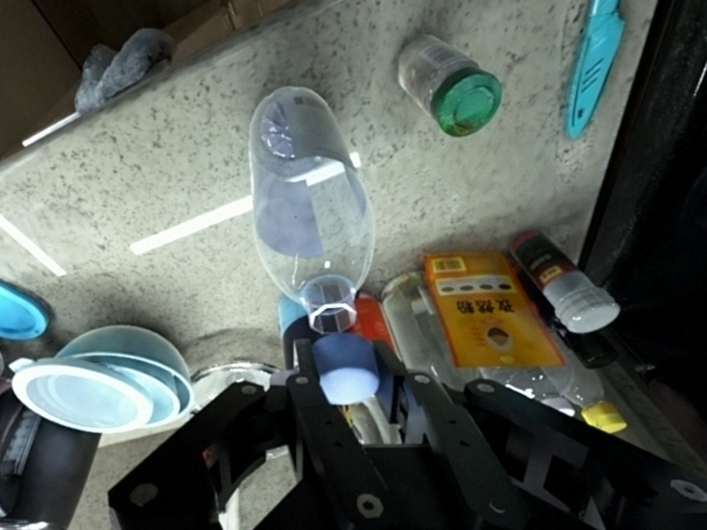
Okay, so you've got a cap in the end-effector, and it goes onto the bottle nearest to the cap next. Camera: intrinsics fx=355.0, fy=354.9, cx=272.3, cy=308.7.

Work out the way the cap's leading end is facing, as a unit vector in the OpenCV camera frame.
[0.00, -0.69, 0.72]
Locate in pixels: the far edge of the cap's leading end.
(344, 372)
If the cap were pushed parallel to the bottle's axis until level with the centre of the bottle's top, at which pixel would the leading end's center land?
(332, 318)
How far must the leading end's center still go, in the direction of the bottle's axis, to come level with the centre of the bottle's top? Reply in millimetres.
22.3 mm
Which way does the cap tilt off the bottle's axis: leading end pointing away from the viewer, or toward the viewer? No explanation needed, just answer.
Away
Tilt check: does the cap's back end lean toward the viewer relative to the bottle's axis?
Yes
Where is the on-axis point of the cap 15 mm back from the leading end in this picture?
(344, 380)
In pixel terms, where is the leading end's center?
(340, 353)
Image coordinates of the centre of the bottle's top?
(333, 320)
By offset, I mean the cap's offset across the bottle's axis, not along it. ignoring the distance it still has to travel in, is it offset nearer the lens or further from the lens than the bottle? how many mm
nearer the lens, 1.7 mm
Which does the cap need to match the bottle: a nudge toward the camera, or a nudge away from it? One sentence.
It needs a nudge away from the camera.
